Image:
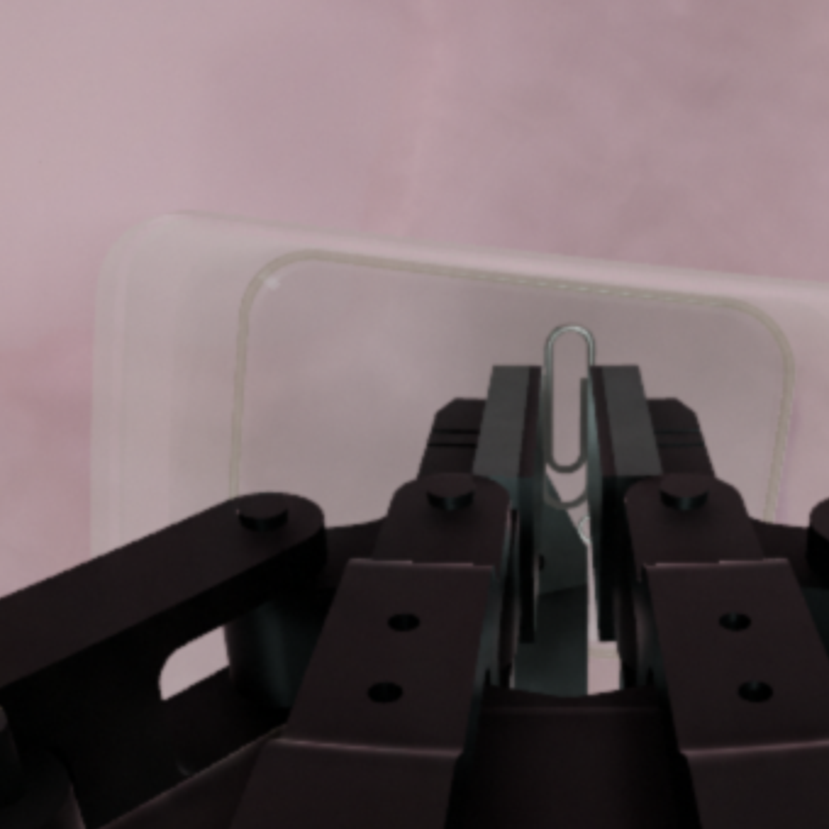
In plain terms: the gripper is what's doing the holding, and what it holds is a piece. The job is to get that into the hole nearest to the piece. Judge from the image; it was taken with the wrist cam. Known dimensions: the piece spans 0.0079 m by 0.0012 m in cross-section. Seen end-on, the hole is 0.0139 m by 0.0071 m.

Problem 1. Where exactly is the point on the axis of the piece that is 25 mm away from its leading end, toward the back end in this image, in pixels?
(566, 347)
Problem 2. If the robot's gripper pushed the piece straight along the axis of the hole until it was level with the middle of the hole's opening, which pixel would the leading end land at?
(565, 561)
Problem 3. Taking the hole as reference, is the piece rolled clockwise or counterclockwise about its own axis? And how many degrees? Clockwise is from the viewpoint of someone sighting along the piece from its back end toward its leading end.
counterclockwise, 8°
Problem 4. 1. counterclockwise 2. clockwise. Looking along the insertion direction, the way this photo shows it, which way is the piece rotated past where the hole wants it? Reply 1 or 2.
1
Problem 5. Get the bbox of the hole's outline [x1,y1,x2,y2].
[449, 551, 544, 571]
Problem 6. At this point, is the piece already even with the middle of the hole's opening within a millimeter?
no
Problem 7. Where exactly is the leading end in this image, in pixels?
(566, 509)
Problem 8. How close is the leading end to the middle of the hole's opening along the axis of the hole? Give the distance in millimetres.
8.4 mm
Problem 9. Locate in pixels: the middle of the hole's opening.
(497, 561)
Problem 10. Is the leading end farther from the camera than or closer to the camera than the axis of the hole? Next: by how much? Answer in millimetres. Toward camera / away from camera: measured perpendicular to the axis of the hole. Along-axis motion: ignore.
0.0 mm
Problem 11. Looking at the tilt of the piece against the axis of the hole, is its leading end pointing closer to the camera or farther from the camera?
farther
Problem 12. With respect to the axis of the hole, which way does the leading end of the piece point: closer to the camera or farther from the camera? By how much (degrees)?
farther, 7°
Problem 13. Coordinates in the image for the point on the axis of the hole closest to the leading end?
(496, 508)
